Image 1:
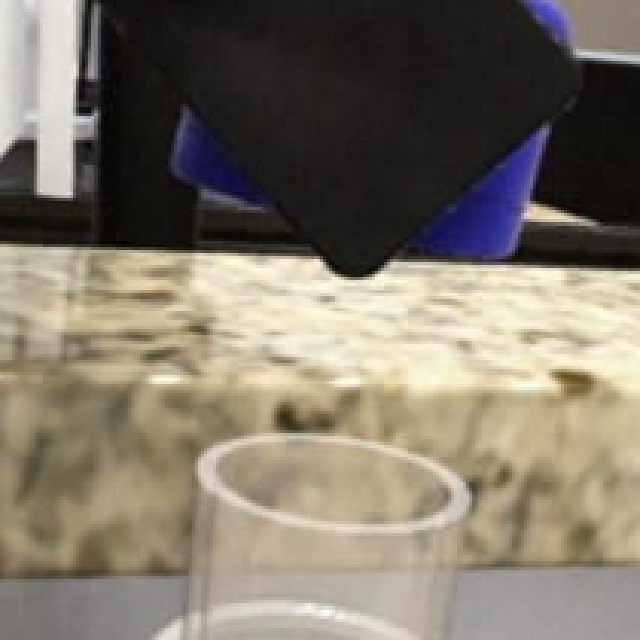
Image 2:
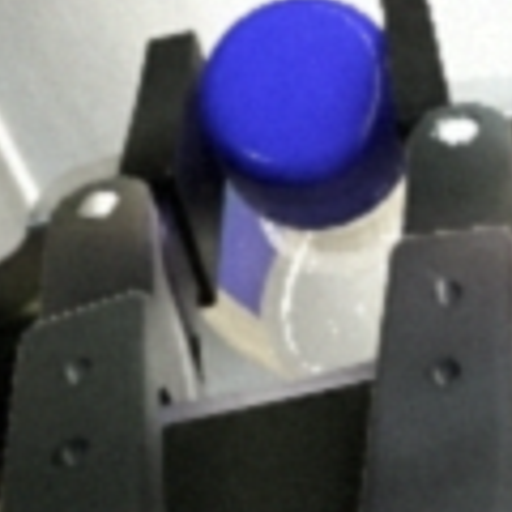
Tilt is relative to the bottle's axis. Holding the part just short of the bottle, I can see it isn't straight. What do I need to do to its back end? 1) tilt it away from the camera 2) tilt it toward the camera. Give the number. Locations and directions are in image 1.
2

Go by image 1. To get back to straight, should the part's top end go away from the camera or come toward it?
Toward

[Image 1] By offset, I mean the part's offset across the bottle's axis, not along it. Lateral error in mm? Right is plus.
-2.3 mm

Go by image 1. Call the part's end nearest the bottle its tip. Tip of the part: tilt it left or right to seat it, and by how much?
Right by 8°

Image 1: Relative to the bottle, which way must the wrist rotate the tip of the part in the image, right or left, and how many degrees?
Right, 8 degrees
